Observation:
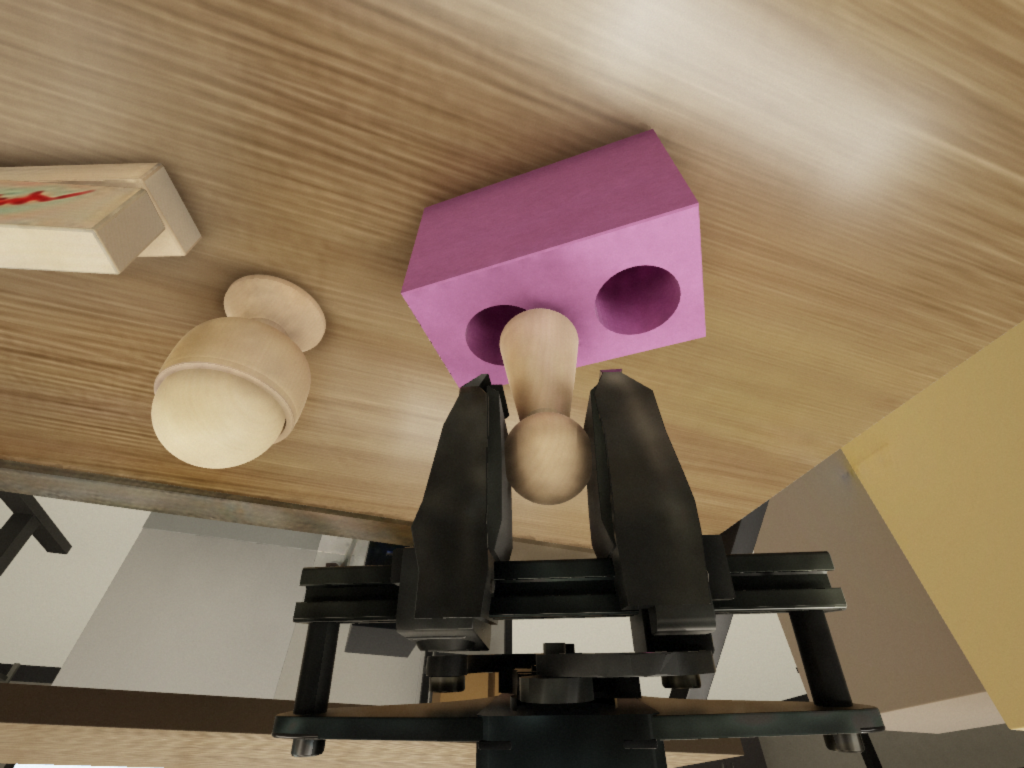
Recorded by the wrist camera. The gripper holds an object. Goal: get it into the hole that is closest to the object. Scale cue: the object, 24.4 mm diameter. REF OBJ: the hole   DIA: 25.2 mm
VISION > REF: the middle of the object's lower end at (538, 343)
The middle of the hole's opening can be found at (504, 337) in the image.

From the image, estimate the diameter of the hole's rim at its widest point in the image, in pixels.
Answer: 79 px
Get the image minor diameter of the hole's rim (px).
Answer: 60 px
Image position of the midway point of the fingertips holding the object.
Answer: (544, 396)
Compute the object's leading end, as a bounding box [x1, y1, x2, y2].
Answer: [499, 308, 578, 375]
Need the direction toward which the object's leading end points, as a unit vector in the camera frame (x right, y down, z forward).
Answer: [0.01, -0.58, 0.82]
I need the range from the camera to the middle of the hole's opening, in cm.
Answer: 15.0 cm
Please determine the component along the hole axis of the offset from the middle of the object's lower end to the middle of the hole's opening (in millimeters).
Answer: 5 mm
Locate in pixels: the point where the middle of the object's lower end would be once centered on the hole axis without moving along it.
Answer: (504, 346)
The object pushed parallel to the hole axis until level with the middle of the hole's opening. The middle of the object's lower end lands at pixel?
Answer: (538, 333)
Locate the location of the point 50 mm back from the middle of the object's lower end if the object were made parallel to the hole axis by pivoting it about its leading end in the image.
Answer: (547, 483)
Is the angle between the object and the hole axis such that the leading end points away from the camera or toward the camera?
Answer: away
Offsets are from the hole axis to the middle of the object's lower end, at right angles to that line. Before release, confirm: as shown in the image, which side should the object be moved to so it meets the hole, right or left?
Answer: Left
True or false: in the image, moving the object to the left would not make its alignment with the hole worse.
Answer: True
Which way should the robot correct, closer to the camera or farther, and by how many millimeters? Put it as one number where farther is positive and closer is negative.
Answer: +1 mm
